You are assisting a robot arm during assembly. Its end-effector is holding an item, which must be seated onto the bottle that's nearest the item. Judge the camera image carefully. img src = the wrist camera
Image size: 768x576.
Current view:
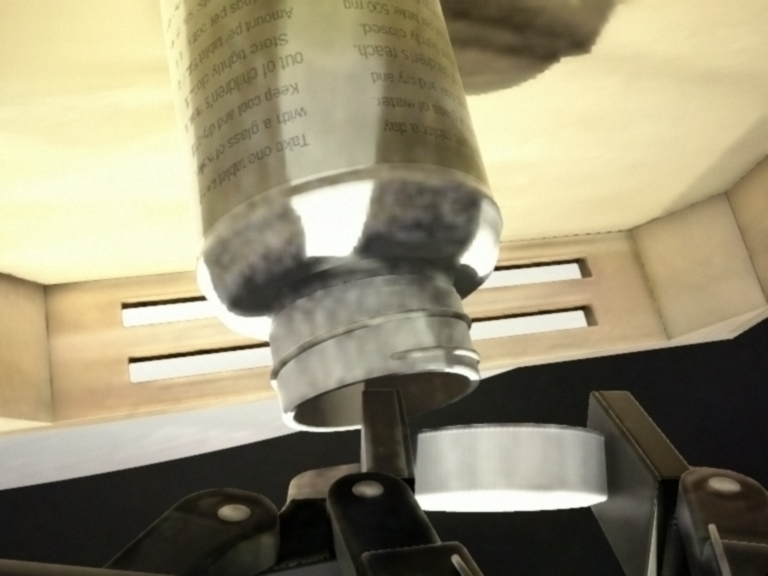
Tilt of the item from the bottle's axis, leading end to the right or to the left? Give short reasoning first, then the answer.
Leading end at (495, 440)
10 mm back along its center line: (498, 495)
If it were straight, that would be at (509, 494)
The difference has a component of 11.0 px to the left
At about 5.5 px/mm, that's 11.0 / 5.5 = 2.0 mm
Its back end leans asin(2.0 / 10) = 12° that way, so its leading end points to the right
Answer: Right
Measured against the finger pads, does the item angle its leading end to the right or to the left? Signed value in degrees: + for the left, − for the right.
0
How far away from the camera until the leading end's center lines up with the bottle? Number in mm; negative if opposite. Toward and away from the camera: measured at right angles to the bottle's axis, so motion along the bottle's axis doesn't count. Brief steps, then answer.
Leading end at (495, 440), bottle at (382, 402)
Gap along the axis ≈ 7.9 mm
Pushed straight on, it lands at (485, 400)
Its miss has a component of 20.8 px further from the camera
Scale that way ≈ 1.27 px/mm
Offset = 20.8 / 1.27 = 16.4 mm
Answer: -16.4
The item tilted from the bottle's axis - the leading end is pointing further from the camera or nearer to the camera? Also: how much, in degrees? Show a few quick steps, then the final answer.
If it were straight, the item would be seen about 80° from end-on
It's seen about 82° from end-on
Its back end leans 82 - 80 = 2° further from the camera, so its leading end points nearer to the camera
Answer: Nearer, 2°
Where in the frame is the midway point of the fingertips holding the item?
(491, 437)
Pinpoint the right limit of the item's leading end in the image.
(605, 438)
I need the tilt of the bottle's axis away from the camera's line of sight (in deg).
76°
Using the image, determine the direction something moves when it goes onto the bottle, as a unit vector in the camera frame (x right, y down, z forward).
[-0.20, -0.91, 0.36]
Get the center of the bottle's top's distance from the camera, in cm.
15.7 cm
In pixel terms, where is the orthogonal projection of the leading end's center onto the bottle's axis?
(392, 446)
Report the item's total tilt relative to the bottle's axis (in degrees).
12°
